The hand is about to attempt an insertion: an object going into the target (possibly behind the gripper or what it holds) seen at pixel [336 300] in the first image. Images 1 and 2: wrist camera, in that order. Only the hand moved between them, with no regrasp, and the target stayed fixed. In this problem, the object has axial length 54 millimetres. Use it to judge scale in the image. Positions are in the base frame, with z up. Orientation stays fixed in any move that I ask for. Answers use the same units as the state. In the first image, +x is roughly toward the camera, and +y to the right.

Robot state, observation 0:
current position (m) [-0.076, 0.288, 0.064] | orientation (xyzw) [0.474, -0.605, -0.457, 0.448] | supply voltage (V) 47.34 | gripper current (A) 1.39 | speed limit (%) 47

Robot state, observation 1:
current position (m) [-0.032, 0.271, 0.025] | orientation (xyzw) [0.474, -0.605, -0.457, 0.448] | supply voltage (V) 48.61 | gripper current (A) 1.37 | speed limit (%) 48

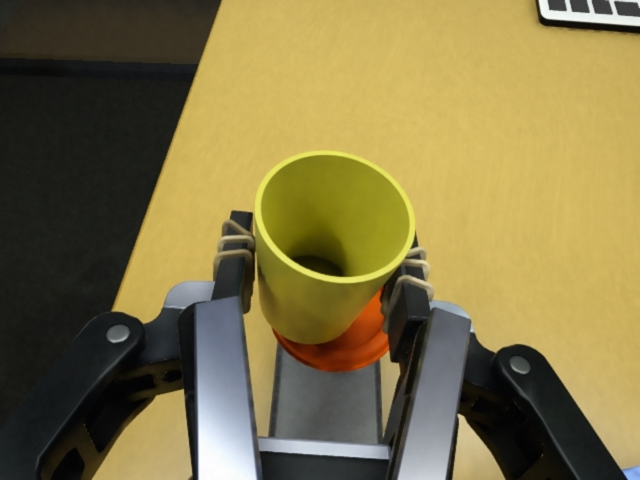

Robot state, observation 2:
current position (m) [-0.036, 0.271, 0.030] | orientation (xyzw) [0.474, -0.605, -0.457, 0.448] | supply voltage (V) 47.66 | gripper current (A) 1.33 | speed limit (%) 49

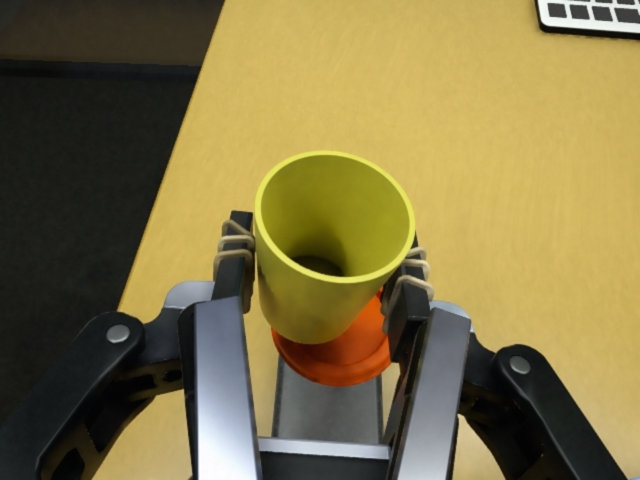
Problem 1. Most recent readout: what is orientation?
[0.474, -0.605, -0.457, 0.448]

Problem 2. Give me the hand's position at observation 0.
[-0.076, 0.288, 0.064]

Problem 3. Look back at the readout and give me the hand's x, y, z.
[-0.036, 0.271, 0.030]
